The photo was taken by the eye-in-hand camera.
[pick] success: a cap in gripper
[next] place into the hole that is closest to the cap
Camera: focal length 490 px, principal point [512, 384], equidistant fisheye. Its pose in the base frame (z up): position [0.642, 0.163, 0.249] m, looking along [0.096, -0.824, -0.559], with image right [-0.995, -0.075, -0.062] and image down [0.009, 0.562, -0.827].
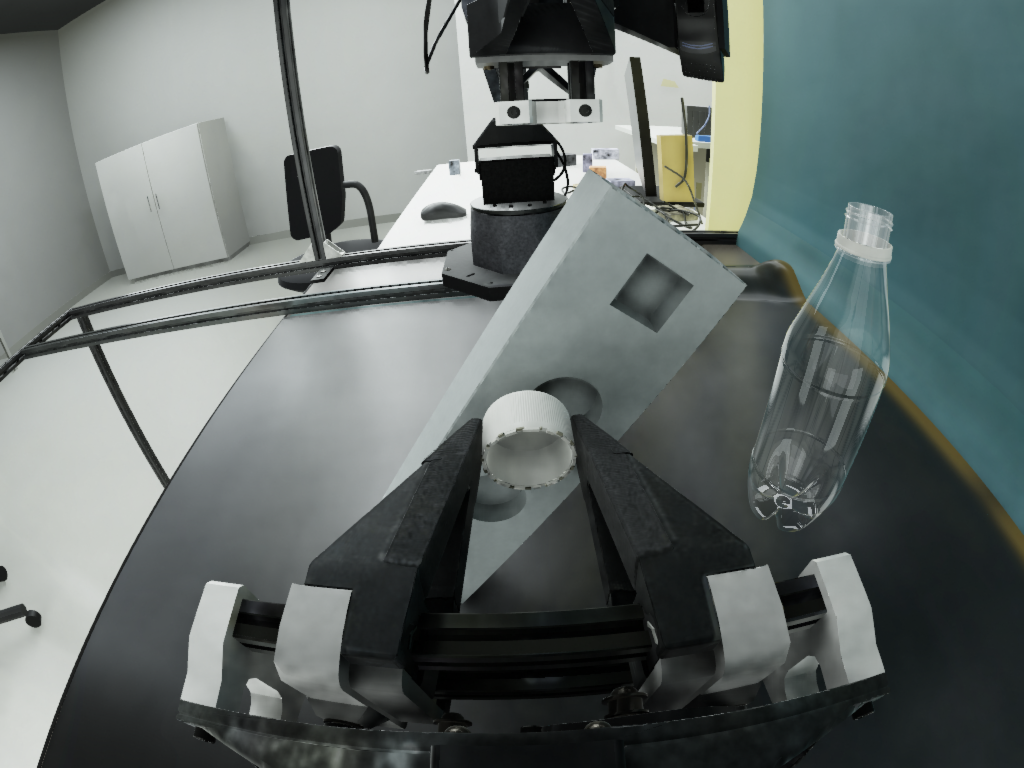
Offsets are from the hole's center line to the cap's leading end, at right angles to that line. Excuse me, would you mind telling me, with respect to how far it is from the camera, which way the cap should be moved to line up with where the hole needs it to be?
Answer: Farther from the camera
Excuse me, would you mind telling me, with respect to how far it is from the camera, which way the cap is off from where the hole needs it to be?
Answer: Too near the camera
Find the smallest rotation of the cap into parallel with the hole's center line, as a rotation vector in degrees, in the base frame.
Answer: [7, 1, 1]
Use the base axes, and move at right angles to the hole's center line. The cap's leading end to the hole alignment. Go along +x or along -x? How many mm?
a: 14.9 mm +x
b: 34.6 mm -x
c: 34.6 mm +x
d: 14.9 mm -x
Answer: d
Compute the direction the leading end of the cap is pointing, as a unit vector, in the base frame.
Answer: [0.11, -0.99, 0.13]
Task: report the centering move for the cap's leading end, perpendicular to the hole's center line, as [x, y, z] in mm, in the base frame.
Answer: [-14.9, -1.9, -9.6]
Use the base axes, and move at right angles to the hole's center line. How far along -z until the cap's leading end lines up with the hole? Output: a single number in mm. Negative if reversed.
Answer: 9.6
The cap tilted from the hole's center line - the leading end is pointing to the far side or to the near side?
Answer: Near side
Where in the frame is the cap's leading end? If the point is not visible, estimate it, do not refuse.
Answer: [526, 420]
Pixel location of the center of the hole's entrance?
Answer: [563, 410]
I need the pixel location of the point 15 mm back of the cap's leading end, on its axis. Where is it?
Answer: [528, 453]
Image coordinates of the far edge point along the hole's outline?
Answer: [567, 440]
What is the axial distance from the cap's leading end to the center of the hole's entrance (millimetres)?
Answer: 16.3 mm
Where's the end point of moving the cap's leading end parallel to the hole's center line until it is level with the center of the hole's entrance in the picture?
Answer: [522, 393]
